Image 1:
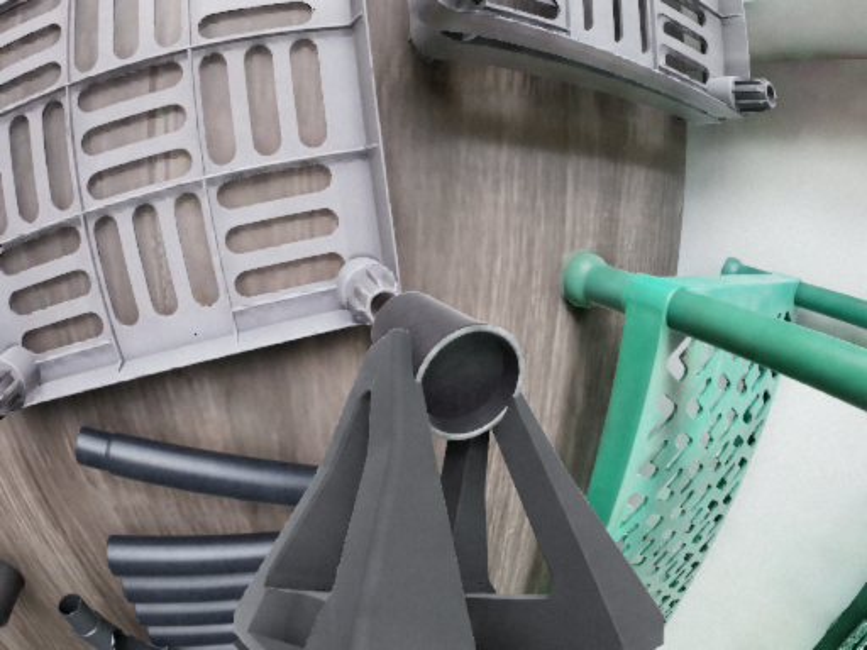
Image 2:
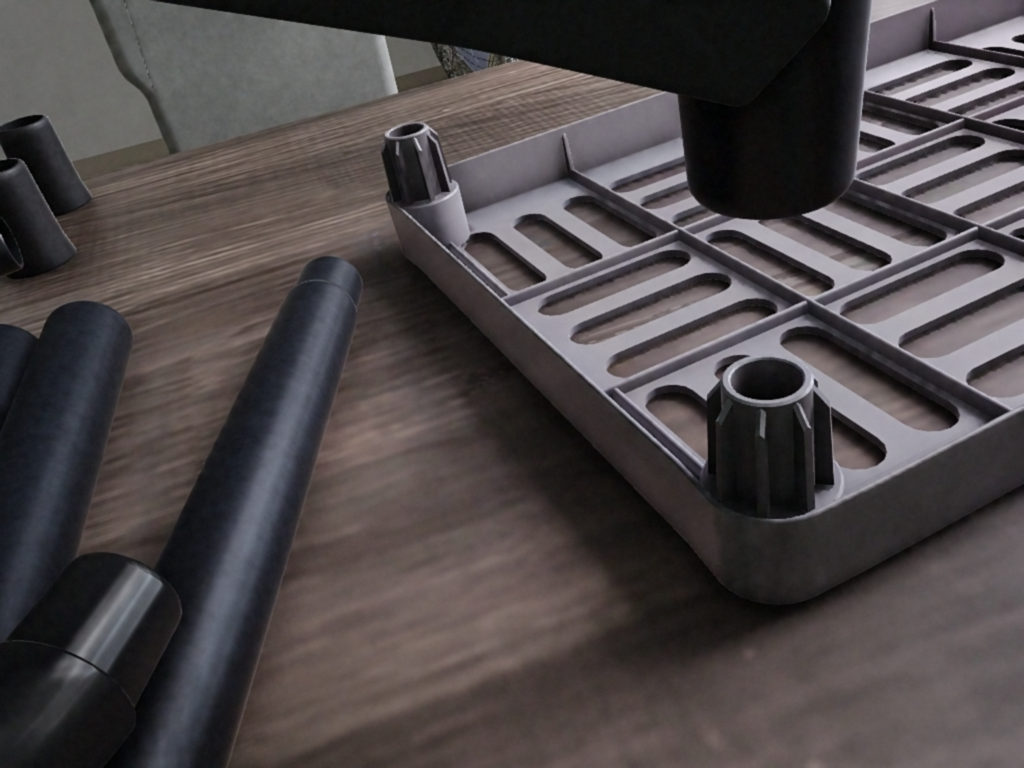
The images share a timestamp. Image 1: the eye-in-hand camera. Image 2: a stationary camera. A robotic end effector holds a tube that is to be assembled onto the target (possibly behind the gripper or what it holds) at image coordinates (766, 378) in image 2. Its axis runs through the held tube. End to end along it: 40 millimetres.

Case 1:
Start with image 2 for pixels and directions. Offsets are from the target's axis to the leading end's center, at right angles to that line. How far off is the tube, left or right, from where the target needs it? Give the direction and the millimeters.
0.8 mm right
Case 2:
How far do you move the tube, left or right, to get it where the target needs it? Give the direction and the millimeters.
0.8 mm left
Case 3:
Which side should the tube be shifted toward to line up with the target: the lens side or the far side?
the lens side
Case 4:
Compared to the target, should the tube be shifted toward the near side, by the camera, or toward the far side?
Toward the near side, 2.6 mm.
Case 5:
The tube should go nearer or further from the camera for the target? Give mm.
Nearer, 2.6 mm.
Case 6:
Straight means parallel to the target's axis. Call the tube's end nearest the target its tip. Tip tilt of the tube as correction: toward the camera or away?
As correction, the tip should be tilted 3° toward the camera.
